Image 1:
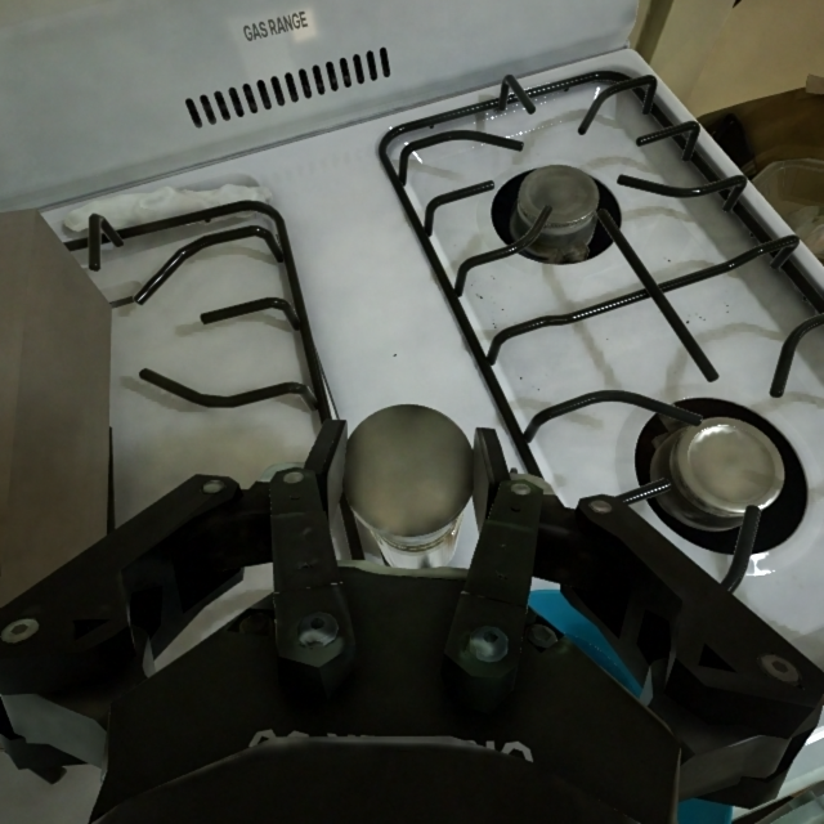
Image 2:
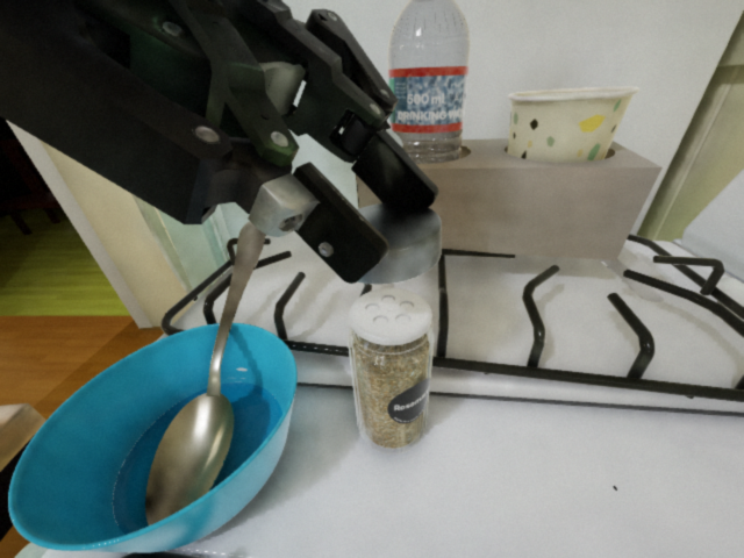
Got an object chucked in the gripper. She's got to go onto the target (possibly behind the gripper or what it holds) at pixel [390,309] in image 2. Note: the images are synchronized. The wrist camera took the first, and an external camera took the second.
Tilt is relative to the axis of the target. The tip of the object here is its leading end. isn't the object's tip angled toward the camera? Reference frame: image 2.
no
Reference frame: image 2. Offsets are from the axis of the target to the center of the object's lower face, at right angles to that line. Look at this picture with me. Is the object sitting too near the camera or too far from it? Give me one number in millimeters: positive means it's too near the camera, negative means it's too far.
-1.2 mm
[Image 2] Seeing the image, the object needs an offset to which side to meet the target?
The right
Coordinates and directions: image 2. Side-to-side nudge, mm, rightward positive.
1.1 mm
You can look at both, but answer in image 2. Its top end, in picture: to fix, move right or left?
right
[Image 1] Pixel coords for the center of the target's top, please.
(412, 494)
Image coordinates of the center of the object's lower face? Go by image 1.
(407, 476)
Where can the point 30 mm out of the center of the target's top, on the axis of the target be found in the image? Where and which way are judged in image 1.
(408, 472)
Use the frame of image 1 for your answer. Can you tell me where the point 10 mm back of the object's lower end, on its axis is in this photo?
(408, 469)
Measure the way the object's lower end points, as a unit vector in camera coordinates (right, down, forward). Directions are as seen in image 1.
[-0.04, 0.35, 0.93]
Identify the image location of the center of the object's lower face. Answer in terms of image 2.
(386, 253)
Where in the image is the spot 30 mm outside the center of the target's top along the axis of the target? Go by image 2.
(389, 253)
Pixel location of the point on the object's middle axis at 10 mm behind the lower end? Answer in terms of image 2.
(384, 232)
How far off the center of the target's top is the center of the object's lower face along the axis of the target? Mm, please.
29.3 mm
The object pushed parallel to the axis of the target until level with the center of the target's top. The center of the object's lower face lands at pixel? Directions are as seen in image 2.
(387, 308)
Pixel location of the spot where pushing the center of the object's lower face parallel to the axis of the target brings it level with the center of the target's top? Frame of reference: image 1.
(410, 498)
